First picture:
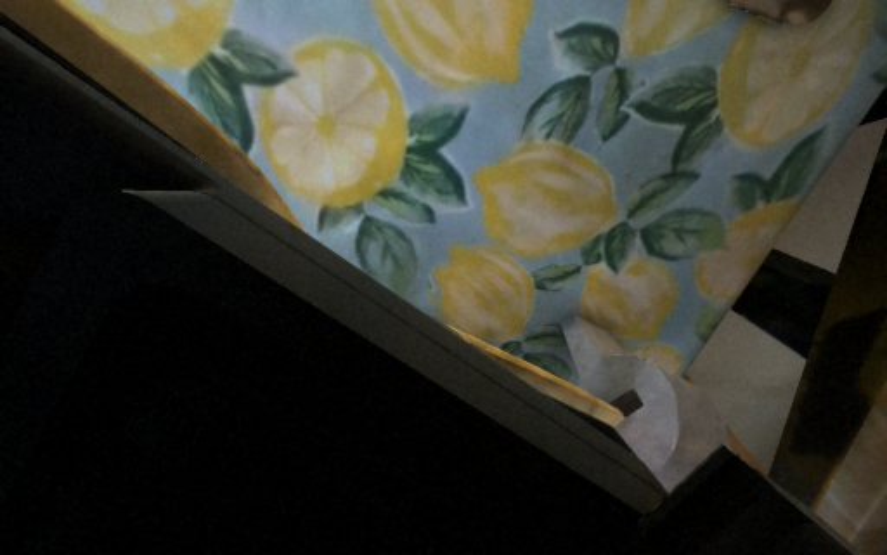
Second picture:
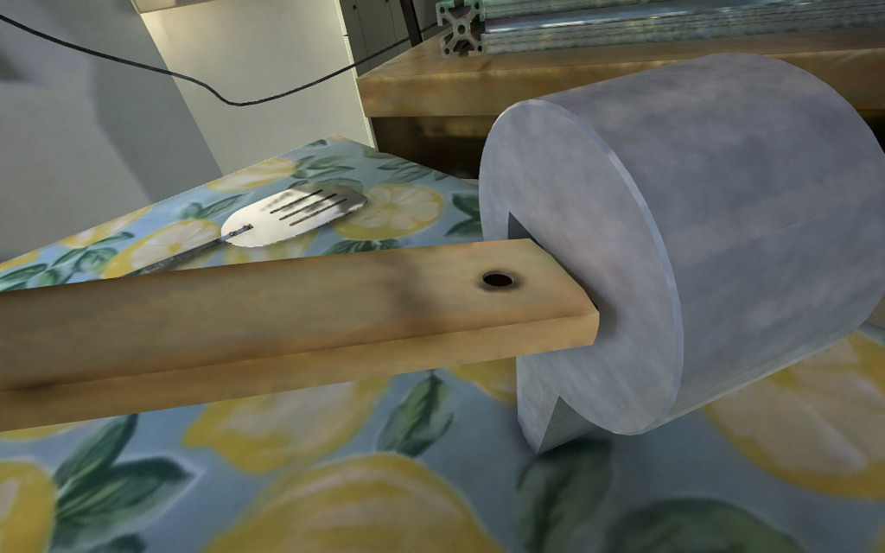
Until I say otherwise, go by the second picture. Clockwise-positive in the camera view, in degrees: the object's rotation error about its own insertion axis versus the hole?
-11°

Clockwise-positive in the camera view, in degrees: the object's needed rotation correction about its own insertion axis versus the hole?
11°

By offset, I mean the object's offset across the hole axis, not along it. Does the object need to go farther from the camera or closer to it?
Farther from the camera, by 9.6 mm.

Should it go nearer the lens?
No

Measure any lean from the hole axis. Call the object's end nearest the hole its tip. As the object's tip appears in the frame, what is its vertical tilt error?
Tip tilted down

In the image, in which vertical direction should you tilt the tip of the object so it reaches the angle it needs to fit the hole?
Up

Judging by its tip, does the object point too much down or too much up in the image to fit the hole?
down

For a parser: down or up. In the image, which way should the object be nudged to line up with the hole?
up

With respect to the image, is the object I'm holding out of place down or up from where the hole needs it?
down
